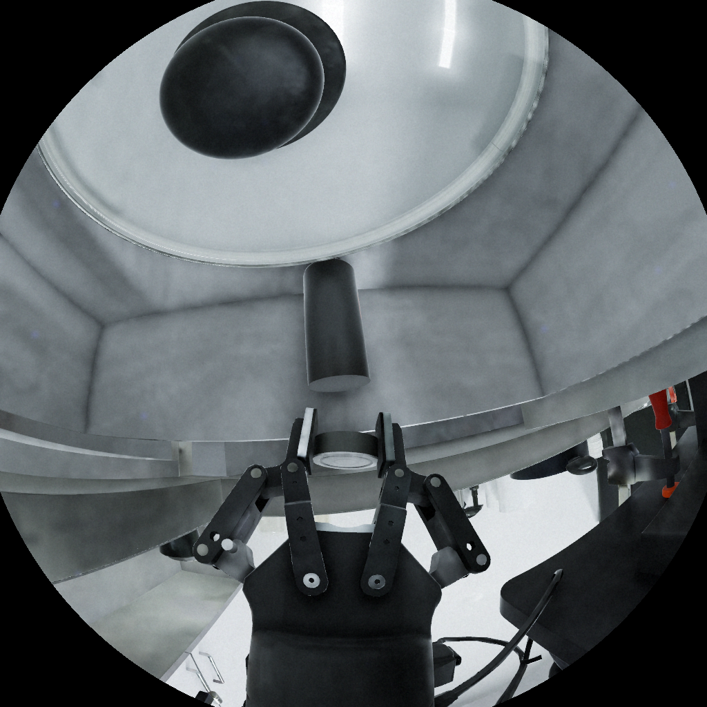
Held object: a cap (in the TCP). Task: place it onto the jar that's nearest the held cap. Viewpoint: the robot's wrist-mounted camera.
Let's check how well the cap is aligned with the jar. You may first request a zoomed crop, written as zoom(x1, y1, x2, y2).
zoom(260, 370, 390, 500)
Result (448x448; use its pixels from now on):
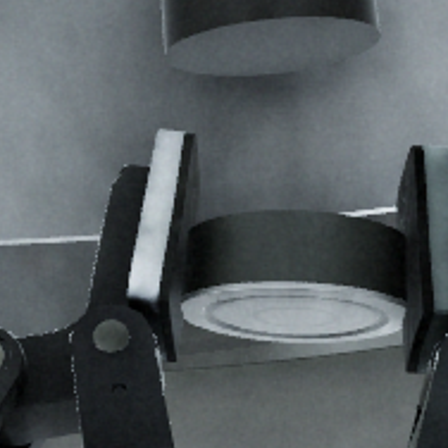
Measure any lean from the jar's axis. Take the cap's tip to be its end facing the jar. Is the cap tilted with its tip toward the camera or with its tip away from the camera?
It's tilted 16° with its tip away from the camera.
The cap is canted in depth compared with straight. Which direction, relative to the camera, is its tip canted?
Away from the camera
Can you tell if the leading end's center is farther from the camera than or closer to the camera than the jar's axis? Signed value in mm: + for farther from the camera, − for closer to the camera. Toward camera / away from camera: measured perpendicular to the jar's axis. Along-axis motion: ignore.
0
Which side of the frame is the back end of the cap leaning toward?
Left
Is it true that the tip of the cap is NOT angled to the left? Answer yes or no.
yes
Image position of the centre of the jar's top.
(273, 49)
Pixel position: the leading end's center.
(297, 249)
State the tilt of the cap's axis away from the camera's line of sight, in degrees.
72°
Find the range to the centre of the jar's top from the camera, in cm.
16.9 cm
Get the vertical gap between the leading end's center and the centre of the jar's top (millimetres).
37 mm
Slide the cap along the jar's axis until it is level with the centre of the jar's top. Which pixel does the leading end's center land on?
(275, 49)
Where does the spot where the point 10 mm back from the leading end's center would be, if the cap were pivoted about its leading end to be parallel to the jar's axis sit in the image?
(304, 304)
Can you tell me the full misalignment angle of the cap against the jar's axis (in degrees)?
18°
